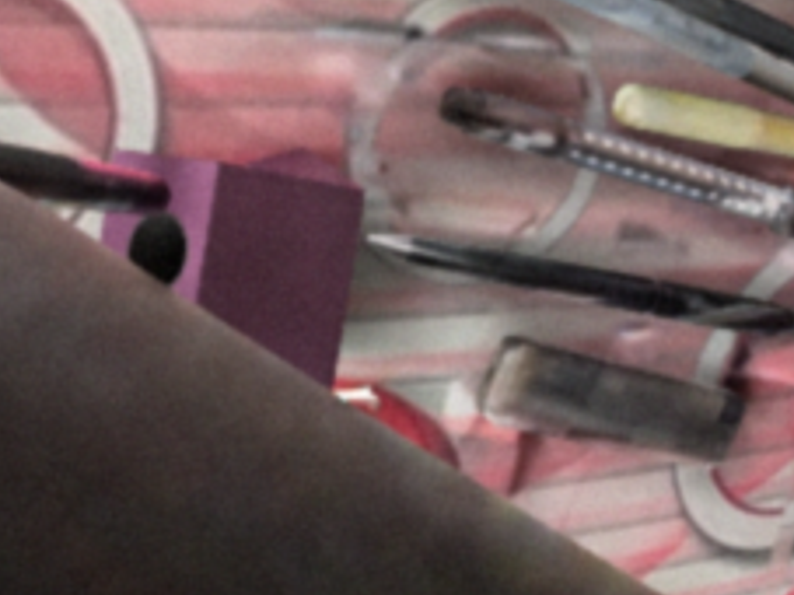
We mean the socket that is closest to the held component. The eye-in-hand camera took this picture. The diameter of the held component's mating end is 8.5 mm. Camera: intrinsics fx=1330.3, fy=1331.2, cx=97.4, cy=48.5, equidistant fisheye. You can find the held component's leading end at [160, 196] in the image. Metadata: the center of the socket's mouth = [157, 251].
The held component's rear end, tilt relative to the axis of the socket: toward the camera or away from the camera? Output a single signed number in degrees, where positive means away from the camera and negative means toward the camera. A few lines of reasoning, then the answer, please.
If it were straight, the held component would be seen about 43° from end-on
It's seen about 46° from end-on
Its rear end leans 46 - 43 = 3° away from the camera, so its leading end points toward the camera
Final answer: 3
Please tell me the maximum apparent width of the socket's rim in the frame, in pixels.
76 px
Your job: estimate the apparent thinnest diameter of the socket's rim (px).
56 px
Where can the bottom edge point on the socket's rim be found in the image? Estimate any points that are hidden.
[151, 289]
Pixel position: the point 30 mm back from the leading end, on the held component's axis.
[26, 175]
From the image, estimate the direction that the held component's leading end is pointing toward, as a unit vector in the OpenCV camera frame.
[0.74, 0.19, 0.64]
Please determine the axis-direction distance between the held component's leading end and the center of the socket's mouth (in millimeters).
0.5 mm
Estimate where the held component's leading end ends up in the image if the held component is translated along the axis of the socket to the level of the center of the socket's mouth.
[162, 197]
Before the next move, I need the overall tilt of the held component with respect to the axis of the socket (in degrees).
3°
